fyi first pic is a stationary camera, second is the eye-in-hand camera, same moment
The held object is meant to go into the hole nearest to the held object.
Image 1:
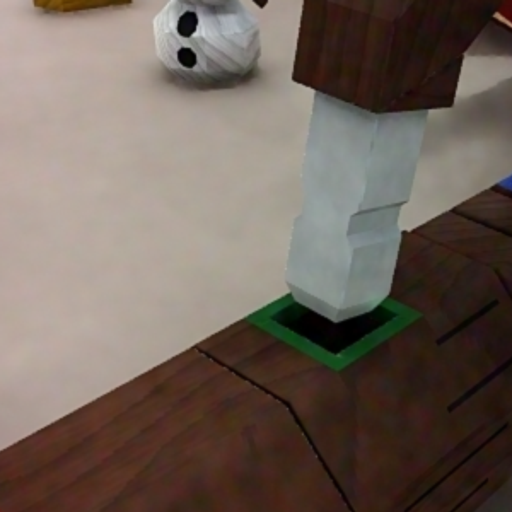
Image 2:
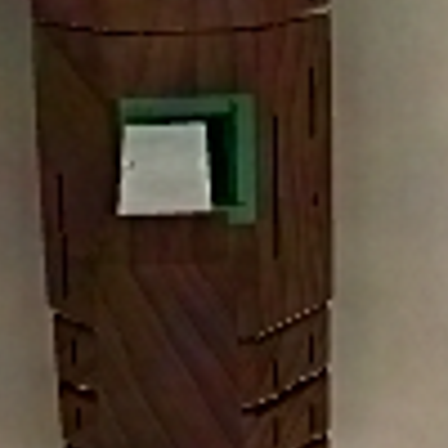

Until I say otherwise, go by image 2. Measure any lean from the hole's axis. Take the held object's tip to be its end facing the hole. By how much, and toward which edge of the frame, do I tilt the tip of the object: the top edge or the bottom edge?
13° toward the bottom edge
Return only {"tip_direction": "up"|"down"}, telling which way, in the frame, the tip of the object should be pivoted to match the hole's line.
{"tip_direction": "down"}
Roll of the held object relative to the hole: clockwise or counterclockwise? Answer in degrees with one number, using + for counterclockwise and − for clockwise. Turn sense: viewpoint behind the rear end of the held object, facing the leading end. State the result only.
1
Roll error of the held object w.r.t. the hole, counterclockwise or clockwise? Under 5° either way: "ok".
ok
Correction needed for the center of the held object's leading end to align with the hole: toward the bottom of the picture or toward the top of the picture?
down
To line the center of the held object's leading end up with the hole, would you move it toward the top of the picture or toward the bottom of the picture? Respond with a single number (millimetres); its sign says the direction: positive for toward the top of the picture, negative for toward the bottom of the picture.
-3.5
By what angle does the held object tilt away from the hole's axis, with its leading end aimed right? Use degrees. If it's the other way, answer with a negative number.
1
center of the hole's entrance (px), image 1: [334, 316]
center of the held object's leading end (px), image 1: [333, 306]
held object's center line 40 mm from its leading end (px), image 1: [381, 52]
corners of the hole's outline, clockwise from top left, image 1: [272, 317], [332, 284], [394, 315], [336, 352]
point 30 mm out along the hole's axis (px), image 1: [333, 147]
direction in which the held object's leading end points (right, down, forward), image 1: [-0.21, 0.89, 0.40]
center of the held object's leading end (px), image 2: [166, 149]
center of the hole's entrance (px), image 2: [187, 162]
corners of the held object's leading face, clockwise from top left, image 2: [131, 120], [198, 118], [200, 176], [135, 178]
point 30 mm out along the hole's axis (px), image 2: [195, 221]
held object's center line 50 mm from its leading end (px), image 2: [167, 347]
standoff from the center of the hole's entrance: 5.1 mm
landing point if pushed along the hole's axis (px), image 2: [166, 140]
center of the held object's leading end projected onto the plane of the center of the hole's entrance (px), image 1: [333, 333]
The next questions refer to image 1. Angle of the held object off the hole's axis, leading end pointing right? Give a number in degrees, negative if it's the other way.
-10
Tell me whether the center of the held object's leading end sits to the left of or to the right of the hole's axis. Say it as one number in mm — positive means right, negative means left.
-0.1
